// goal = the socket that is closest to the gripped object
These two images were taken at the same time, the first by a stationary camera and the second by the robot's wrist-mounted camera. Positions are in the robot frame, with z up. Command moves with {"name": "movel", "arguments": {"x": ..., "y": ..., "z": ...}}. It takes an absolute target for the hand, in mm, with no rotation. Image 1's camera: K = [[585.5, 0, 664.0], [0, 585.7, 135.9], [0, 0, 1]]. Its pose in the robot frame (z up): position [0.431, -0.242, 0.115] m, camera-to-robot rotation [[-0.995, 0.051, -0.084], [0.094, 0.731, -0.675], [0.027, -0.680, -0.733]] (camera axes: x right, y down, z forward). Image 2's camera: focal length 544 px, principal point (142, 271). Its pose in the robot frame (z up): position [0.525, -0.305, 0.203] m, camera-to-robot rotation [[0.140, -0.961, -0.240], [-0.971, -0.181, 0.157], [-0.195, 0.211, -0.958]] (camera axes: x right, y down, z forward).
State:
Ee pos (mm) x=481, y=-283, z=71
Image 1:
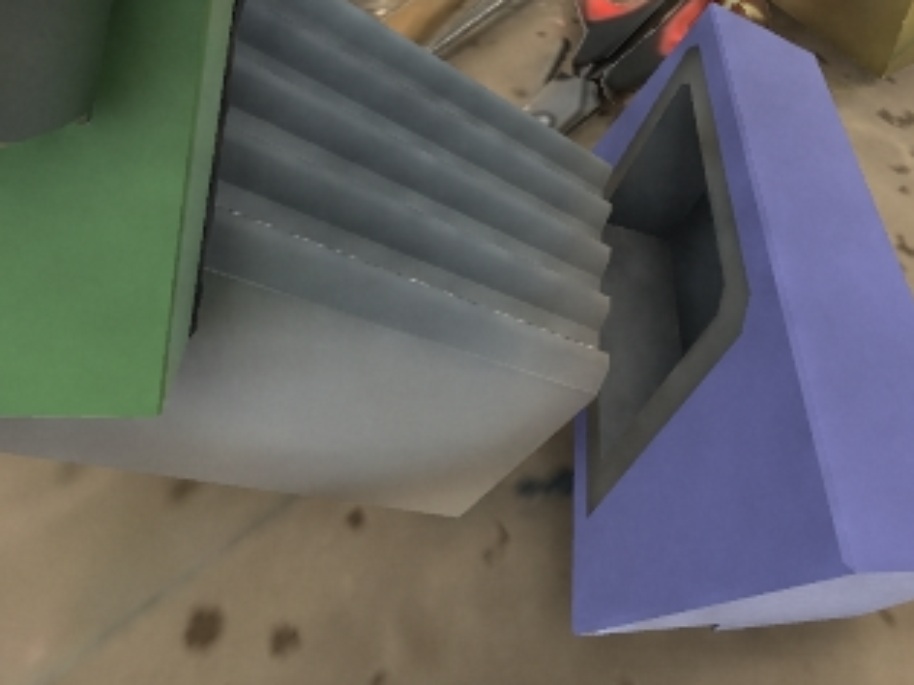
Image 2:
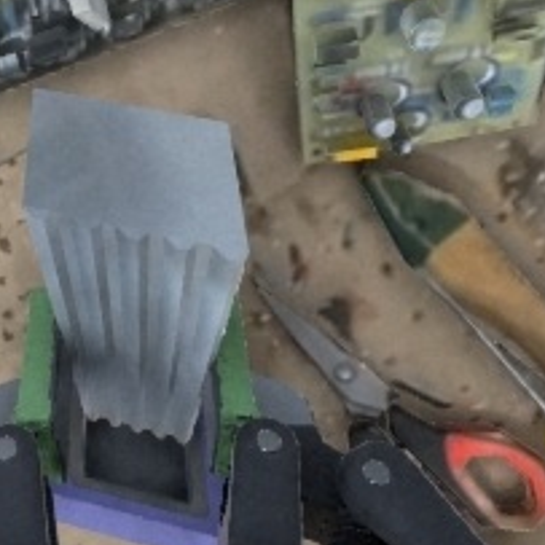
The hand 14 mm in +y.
{"name": "movel", "arguments": {"x": 481, "y": -269, "z": 71}}
